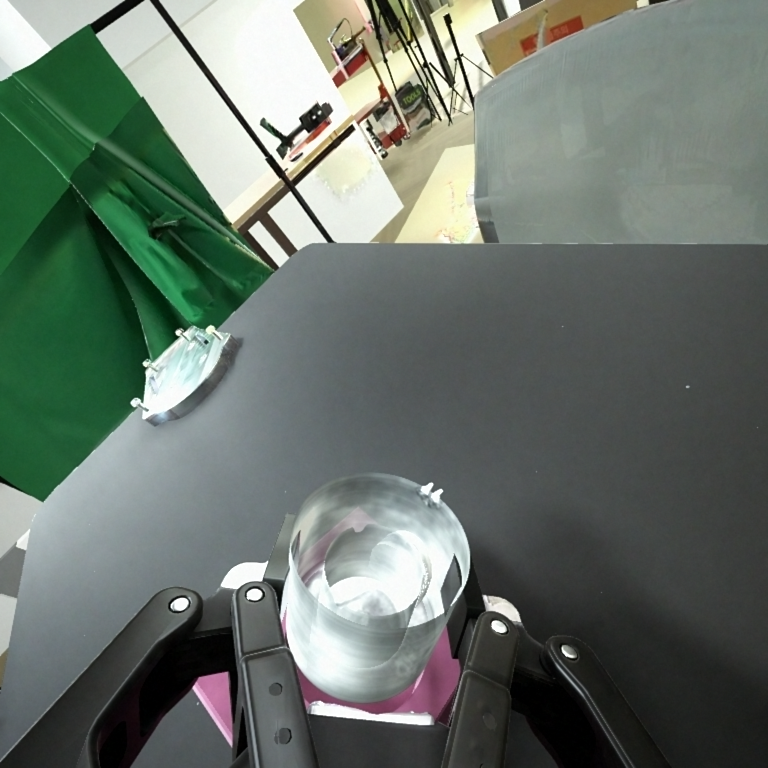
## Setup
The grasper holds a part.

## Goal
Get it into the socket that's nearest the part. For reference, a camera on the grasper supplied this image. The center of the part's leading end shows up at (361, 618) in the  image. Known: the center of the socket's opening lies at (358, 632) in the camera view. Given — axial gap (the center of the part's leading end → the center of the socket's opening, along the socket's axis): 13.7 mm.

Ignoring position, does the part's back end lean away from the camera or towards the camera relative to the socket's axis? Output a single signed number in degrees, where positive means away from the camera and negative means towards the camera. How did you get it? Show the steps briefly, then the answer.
If it were straight, the part would be seen about 22° from end-on
It's seen about 30° from end-on
Its back end leans 30 - 22 = 8° away from the camera, so its leading end points towards the camera
=> 8
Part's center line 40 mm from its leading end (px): (377, 554)
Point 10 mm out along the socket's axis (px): (360, 622)
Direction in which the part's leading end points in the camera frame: [-0.16, 0.84, 0.52]
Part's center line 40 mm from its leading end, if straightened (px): (374, 568)
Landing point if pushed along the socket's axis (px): (358, 632)
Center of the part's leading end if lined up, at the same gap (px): (361, 618)
